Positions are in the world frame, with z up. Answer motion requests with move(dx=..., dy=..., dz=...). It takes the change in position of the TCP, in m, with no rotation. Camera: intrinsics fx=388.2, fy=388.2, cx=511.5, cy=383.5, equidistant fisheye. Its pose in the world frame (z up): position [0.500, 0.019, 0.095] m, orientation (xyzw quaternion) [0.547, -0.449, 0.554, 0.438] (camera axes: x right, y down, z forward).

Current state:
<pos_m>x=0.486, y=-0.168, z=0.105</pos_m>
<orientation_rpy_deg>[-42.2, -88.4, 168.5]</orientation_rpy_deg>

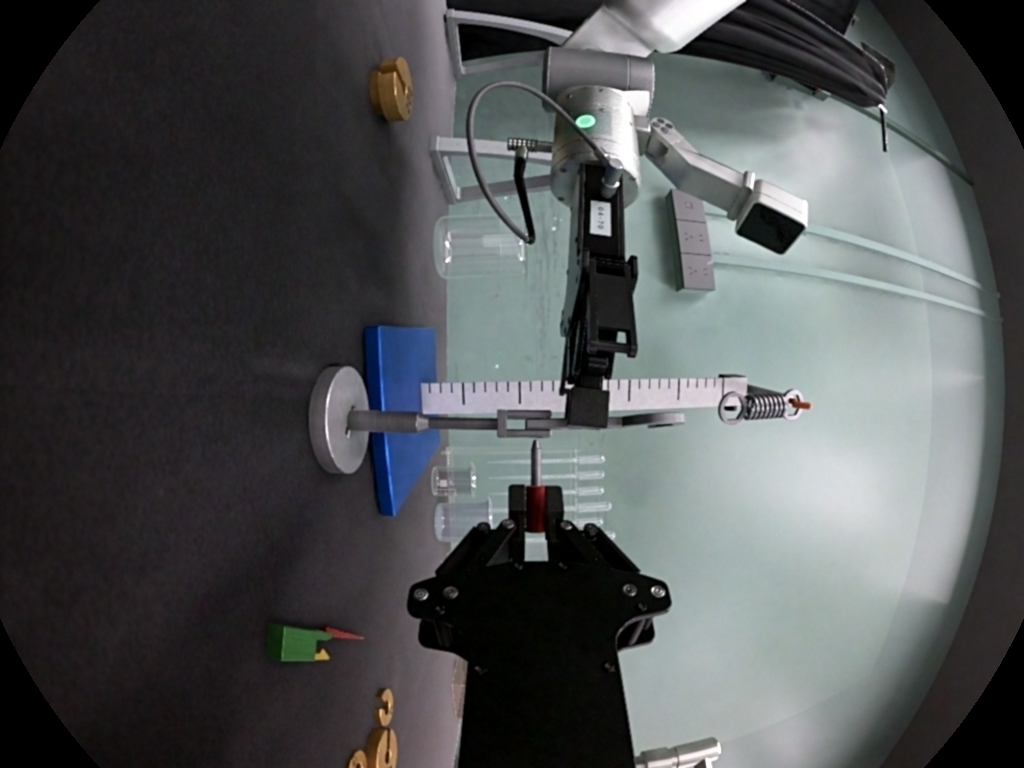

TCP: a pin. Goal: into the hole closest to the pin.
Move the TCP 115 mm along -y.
move(dx=0.000, dy=-0.115, dz=0.000)
